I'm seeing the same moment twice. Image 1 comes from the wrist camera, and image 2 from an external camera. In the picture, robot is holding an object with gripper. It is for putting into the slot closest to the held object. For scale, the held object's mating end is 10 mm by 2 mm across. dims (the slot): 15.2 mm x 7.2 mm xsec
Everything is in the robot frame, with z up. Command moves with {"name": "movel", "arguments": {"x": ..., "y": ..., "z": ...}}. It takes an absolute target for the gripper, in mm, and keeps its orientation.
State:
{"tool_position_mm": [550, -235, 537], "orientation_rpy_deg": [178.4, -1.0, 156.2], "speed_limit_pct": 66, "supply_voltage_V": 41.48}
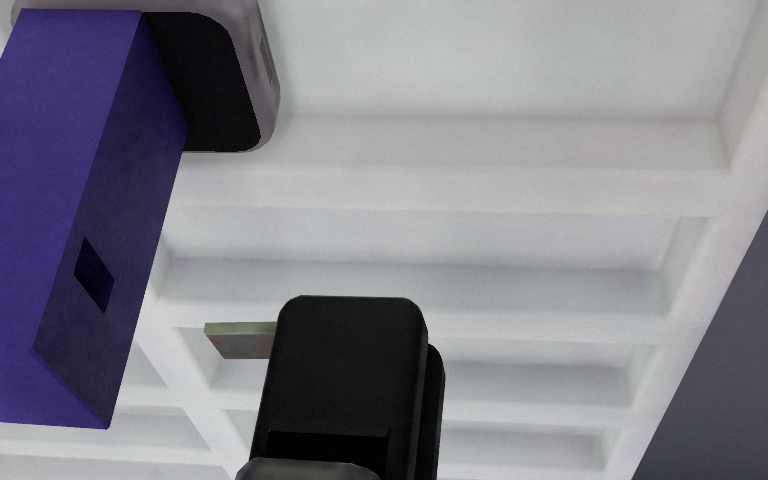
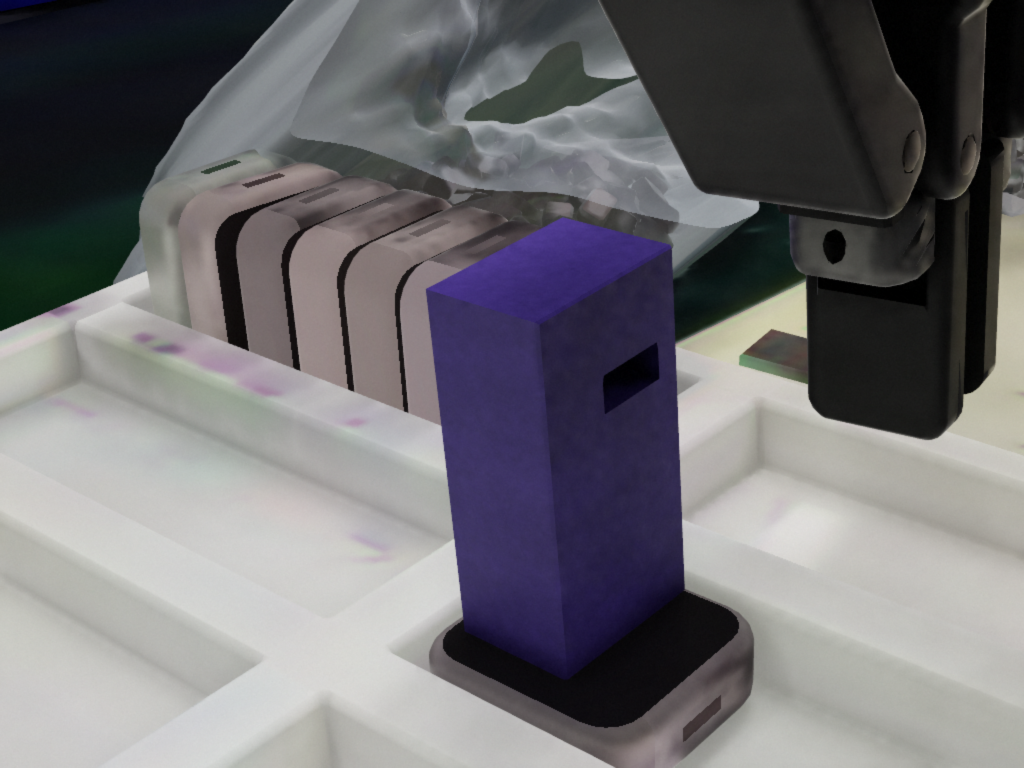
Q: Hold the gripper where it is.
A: {"name": "movel", "arguments": {"x": 550, "y": -235, "z": 537}}
